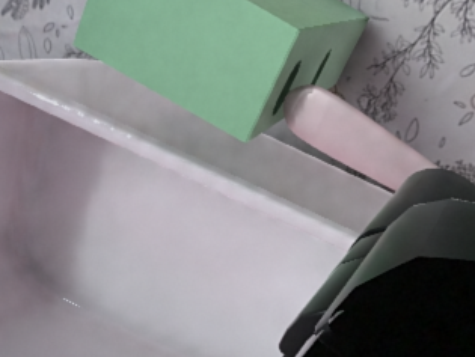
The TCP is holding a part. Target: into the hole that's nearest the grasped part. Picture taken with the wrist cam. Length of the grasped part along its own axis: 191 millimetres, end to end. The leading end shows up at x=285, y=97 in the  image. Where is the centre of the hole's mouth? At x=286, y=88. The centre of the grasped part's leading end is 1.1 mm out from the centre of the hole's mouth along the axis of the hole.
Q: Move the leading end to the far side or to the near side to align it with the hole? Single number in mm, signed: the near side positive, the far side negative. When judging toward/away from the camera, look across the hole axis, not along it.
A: -0.1
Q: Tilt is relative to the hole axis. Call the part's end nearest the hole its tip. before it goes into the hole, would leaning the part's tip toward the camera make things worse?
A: no
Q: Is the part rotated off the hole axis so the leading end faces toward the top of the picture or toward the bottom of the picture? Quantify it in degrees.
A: up, 1°
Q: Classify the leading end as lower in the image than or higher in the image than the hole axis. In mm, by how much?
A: lower, 2.3 mm
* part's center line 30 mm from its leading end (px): x=379, y=153
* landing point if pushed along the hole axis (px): x=282, y=95
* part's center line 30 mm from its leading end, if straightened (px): x=380, y=151
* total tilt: 3°
